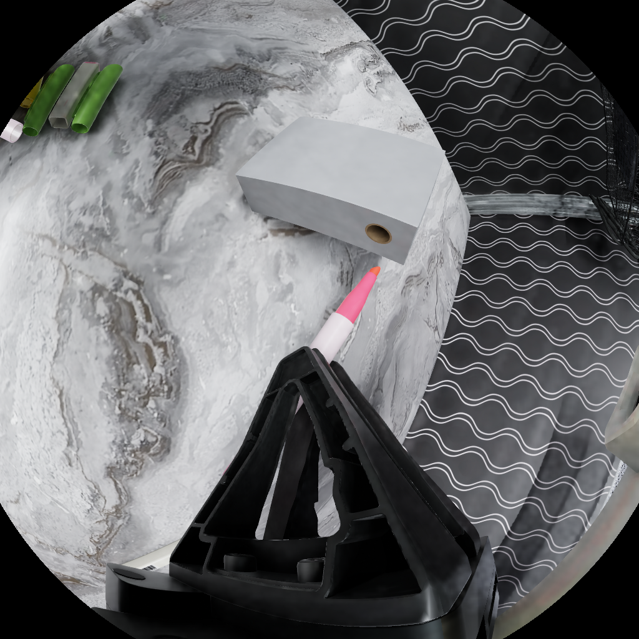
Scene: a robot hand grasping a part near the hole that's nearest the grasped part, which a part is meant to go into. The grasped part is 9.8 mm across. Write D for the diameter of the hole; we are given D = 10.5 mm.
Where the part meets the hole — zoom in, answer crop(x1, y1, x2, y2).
crop(300, 190, 470, 360)
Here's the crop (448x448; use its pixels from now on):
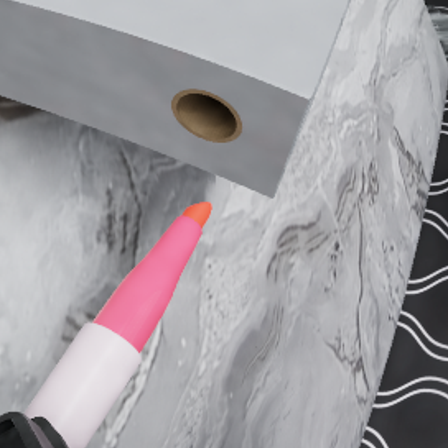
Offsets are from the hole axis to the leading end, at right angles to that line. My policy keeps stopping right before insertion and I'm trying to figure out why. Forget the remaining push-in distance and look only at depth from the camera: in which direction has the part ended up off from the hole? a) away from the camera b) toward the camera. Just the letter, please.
a
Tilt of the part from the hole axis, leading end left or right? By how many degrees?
Right, 6 degrees
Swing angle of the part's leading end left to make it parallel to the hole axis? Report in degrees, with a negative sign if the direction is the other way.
6
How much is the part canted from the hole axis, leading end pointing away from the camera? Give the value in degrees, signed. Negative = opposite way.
-1
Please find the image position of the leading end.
(203,202)
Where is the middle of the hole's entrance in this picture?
(206,116)
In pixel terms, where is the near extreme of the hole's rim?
(214,98)
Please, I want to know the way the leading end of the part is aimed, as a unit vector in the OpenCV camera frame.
[0.55, -0.80, 0.22]
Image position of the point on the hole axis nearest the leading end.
(175,176)
